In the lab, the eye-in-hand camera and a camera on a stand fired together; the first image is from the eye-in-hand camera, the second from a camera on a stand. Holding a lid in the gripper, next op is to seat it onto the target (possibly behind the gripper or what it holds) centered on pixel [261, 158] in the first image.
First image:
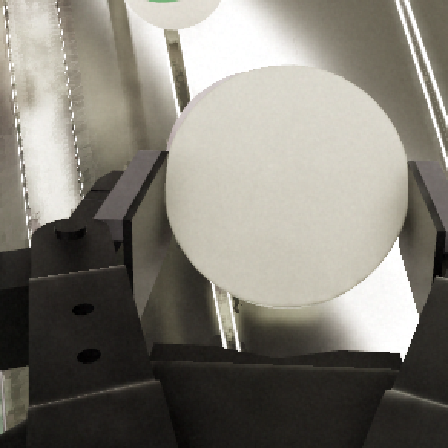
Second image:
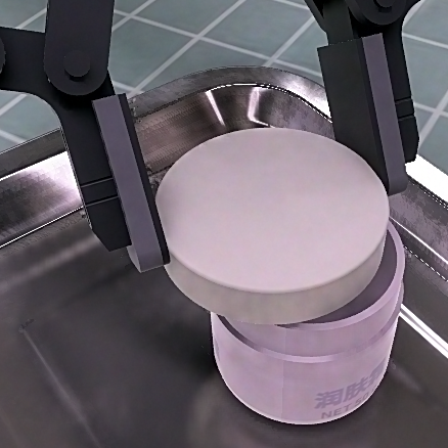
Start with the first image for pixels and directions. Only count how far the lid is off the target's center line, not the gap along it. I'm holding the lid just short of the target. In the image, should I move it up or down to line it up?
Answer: up
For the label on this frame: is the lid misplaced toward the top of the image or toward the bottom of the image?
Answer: Bottom
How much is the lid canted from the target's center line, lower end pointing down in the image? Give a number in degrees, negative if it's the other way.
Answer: -1
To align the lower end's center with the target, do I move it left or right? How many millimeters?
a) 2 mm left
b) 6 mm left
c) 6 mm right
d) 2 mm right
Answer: b
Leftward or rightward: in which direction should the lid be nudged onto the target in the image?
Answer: Leftward
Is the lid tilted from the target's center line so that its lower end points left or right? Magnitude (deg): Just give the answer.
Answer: 0°
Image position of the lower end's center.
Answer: [287, 188]
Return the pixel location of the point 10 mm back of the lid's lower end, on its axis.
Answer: [286, 179]
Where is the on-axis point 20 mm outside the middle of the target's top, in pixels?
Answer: [258, 135]
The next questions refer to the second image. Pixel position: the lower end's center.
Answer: [271, 233]
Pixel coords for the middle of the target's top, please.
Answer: [307, 250]
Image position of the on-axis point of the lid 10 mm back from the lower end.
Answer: [271, 203]
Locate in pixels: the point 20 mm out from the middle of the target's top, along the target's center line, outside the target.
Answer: [311, 188]
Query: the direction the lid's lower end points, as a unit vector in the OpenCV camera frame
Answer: [0.00, 0.70, 0.71]
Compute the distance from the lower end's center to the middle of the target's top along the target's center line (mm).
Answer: 1 mm
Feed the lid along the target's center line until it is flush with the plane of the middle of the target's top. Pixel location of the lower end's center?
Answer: [271, 237]
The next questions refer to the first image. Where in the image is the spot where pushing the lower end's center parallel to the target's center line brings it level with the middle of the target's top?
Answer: [287, 189]
